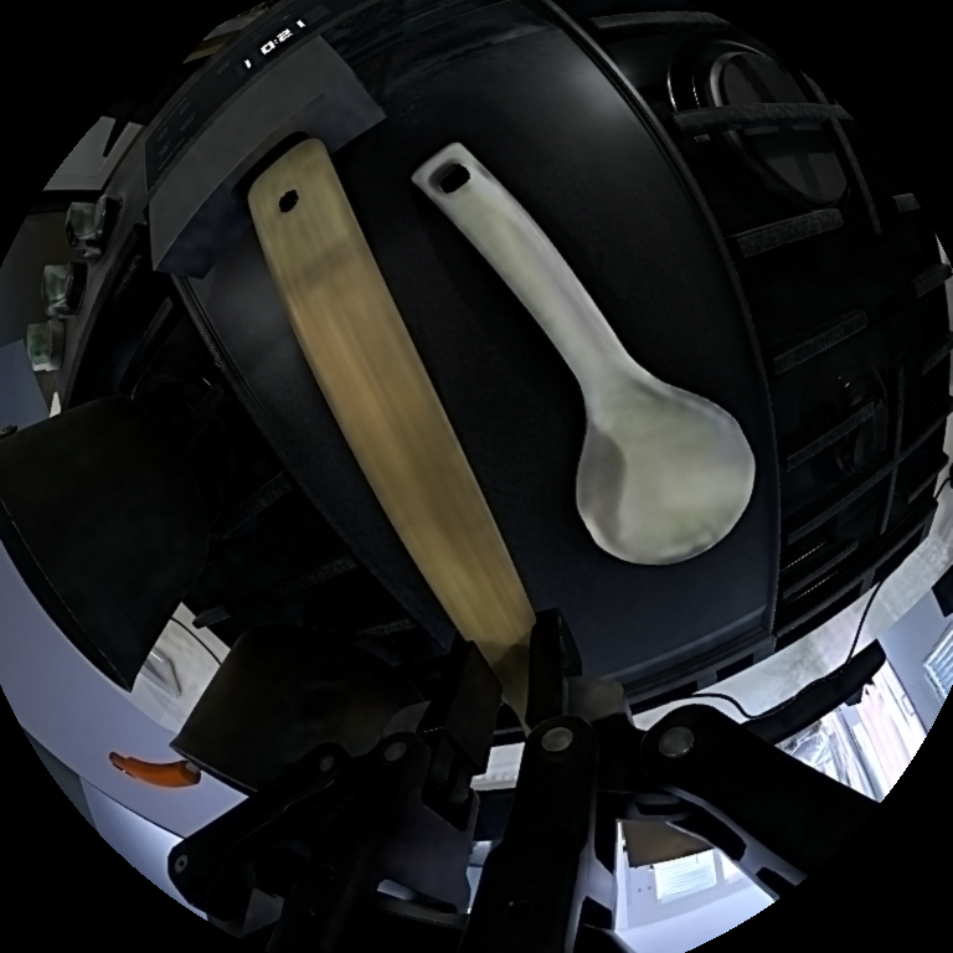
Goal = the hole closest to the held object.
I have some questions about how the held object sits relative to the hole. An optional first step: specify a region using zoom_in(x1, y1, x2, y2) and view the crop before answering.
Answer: zoom_in(70, 30, 500, 460)
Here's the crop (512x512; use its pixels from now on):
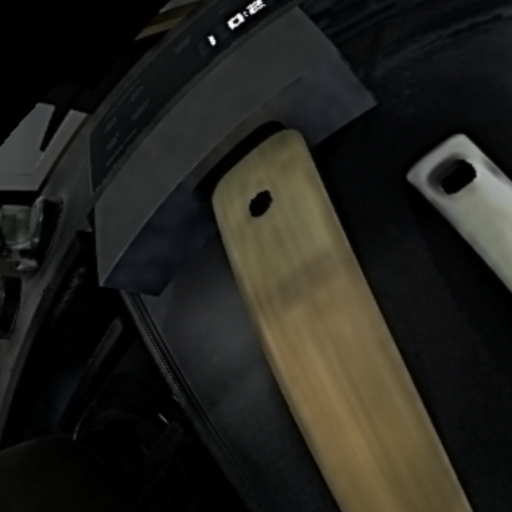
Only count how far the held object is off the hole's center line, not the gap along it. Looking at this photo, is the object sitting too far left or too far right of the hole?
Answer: It's sitting too far right.
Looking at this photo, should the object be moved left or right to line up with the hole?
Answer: It should be moved left.
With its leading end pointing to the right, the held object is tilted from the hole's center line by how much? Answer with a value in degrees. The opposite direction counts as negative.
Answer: 0
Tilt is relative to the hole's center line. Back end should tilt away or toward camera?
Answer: toward
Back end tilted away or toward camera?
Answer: away
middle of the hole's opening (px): (235, 161)
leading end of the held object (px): (251, 161)
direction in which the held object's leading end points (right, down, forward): [-0.43, -0.89, -0.18]
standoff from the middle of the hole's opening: 2.4 mm
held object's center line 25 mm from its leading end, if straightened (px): (276, 223)
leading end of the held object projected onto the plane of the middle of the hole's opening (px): (249, 156)
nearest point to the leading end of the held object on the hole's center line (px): (237, 166)
